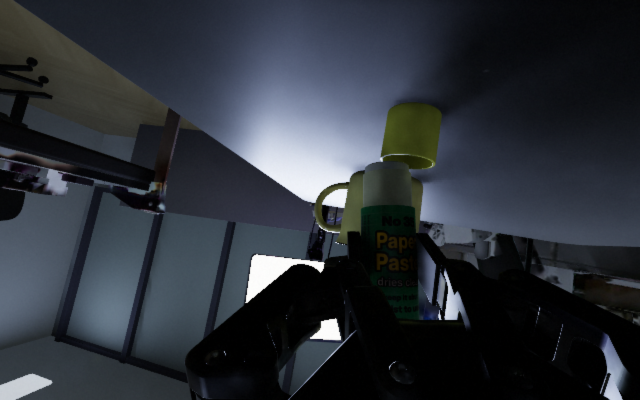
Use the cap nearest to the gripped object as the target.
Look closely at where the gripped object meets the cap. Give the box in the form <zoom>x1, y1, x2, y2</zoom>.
<zoom>230, 80, 480, 330</zoom>
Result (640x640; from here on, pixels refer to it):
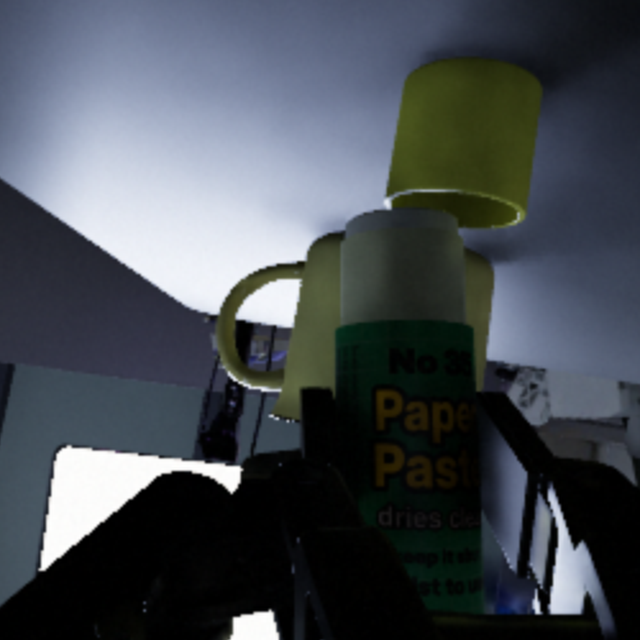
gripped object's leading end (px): (400, 222)
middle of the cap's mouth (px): (453, 210)
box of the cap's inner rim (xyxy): [390, 191, 519, 227]
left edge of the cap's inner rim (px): (390, 203)
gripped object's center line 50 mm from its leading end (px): (405, 447)
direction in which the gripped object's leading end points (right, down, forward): [0.02, -0.98, 0.18]
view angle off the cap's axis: 74 degrees
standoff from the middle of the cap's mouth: 4 mm
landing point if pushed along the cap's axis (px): (402, 205)
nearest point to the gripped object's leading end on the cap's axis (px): (450, 227)
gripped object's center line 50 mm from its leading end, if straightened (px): (366, 443)
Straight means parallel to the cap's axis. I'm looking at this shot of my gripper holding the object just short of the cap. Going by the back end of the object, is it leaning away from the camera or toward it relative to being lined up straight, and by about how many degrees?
Toward the camera, 2°
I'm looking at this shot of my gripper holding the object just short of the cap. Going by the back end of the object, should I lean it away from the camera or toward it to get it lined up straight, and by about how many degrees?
Away from the camera, 2°
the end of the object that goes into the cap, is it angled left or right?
left
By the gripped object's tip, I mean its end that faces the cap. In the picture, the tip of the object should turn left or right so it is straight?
right
